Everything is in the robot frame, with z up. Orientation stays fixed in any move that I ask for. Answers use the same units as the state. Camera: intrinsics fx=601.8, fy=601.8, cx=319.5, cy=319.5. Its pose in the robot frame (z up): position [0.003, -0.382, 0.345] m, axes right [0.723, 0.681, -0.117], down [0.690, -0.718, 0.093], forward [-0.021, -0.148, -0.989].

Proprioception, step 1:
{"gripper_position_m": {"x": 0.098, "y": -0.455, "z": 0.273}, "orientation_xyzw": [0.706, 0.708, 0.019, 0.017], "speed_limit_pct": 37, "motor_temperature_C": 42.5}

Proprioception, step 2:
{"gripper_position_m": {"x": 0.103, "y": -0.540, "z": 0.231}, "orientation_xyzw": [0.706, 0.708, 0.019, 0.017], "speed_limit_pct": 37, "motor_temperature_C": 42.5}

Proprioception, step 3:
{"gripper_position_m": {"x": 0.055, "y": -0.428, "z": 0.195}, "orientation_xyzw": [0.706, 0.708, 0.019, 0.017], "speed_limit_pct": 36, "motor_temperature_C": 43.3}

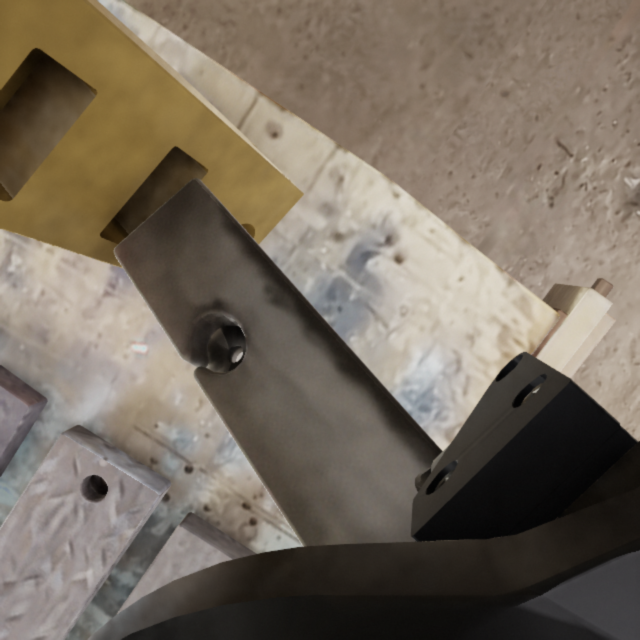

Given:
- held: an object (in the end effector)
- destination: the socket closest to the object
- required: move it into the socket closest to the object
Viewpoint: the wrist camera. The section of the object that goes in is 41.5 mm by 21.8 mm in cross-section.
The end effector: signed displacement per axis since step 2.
{"x": -0.048, "y": 0.112, "z": -0.036}
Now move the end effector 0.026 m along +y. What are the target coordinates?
{"x": 0.055, "y": -0.402, "z": 0.195}
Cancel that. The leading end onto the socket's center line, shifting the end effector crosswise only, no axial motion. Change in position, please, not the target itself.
{"x": 0.000, "y": 0.003, "z": 0.000}
